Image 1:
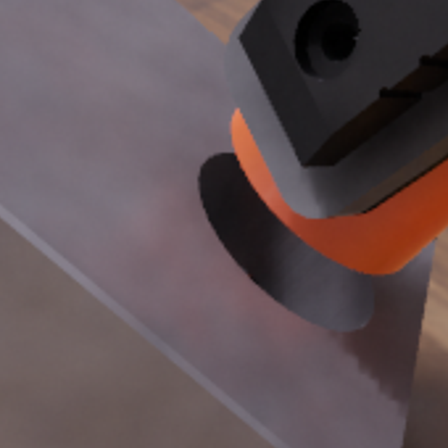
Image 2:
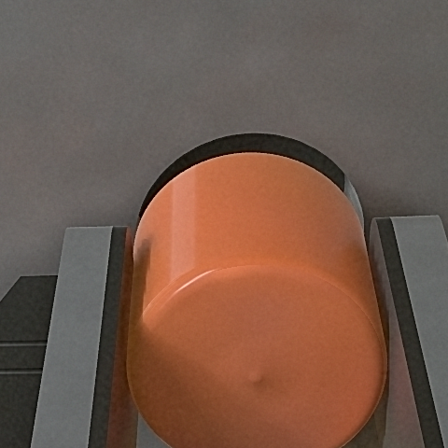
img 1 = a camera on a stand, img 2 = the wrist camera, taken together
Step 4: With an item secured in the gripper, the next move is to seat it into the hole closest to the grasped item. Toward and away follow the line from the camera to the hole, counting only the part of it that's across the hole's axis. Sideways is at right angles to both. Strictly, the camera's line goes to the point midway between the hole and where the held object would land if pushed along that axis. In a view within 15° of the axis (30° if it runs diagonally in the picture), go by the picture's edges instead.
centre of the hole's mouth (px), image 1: [289, 238]
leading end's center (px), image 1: [322, 184]
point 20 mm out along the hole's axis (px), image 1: [410, 121]
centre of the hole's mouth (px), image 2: [249, 238]
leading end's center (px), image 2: [248, 257]
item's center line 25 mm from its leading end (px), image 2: [256, 377]
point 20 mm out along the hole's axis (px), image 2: [265, 322]
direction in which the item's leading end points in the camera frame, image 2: [0.07, -0.48, 0.88]
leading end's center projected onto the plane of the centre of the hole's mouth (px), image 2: [242, 226]
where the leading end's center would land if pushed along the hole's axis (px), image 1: [278, 227]

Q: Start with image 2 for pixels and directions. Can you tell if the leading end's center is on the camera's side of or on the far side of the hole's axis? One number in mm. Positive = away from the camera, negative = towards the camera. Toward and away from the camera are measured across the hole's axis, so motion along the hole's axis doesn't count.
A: -1.8
